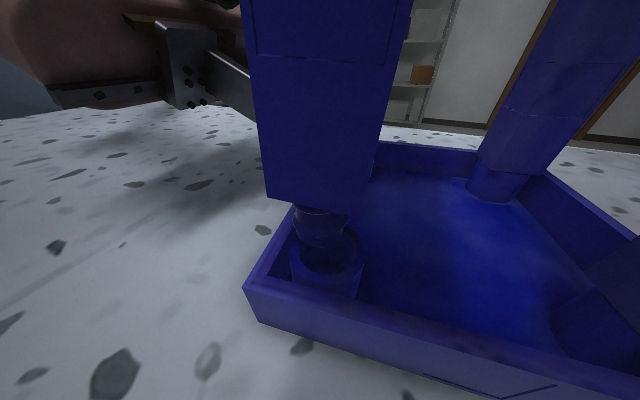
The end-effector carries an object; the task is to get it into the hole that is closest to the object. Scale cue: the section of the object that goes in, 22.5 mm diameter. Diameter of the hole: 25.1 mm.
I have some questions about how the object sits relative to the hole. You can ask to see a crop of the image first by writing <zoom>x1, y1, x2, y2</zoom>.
<zoom>140, 0, 490, 350</zoom>
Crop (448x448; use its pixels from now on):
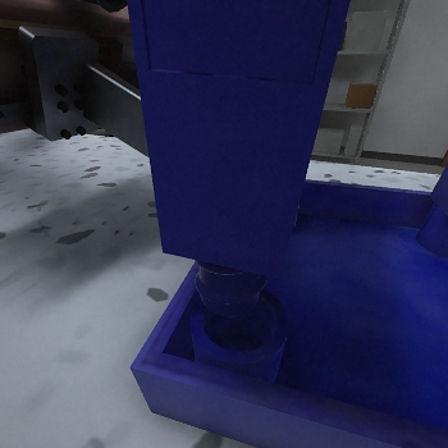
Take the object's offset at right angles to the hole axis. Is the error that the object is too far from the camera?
Yes
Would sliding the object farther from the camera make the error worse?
Yes
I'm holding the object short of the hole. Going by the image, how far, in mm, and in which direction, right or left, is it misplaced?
3.6 mm, left
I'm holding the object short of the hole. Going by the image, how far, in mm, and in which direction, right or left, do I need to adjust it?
3.6 mm, right
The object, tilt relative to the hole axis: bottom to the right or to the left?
left
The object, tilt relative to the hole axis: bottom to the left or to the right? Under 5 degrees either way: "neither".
neither
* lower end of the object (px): (229, 294)
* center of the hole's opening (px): (239, 317)
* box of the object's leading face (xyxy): [200, 274, 258, 317]
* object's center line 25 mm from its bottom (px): (234, 235)
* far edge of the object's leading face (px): (230, 274)
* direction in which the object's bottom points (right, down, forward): [-0.06, 0.79, 0.62]
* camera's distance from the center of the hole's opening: 8.4 cm
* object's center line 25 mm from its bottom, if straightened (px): (229, 234)
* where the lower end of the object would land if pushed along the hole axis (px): (229, 298)
